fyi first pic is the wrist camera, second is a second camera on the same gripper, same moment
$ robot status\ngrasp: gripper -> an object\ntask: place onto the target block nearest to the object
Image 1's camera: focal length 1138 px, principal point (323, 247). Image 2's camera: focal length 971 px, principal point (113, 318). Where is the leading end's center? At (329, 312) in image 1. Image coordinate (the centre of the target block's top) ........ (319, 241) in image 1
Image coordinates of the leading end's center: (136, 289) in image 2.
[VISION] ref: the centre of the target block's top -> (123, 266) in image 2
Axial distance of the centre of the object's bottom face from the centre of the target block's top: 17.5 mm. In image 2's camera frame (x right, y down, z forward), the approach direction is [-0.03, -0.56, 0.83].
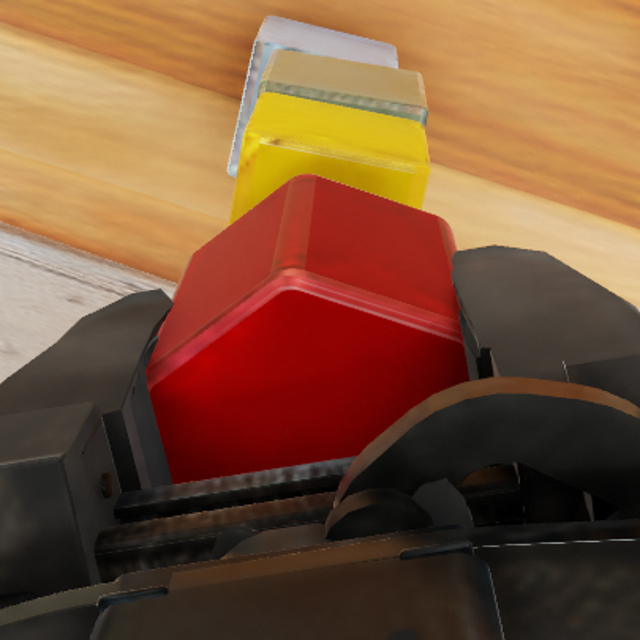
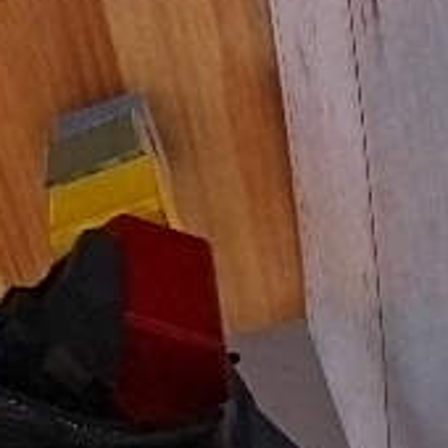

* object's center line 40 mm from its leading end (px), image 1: (322, 449)
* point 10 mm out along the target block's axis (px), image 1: (316, 265)
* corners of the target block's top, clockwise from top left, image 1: (245, 131), (430, 168), (388, 343), (214, 309)
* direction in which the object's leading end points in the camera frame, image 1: [0.03, -0.32, 0.95]
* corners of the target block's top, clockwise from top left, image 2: (47, 240), (160, 200), (197, 291), (89, 327)
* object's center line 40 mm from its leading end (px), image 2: (138, 397)
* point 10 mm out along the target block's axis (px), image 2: (125, 287)
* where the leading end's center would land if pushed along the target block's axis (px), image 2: (133, 252)
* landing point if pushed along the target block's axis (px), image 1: (334, 266)
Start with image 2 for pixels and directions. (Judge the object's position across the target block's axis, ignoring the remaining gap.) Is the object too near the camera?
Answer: Yes
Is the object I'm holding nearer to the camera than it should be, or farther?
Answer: It's nearer than it should be.
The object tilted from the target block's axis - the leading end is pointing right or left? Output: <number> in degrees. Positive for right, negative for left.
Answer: 3
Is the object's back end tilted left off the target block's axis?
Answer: yes
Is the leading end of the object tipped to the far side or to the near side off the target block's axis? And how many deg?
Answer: 0 degrees
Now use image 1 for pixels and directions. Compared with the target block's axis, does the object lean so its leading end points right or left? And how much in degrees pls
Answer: left, 1 degree
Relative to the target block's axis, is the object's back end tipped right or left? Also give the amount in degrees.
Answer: right, 1 degree
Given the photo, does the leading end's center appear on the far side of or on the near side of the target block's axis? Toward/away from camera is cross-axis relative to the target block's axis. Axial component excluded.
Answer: far side
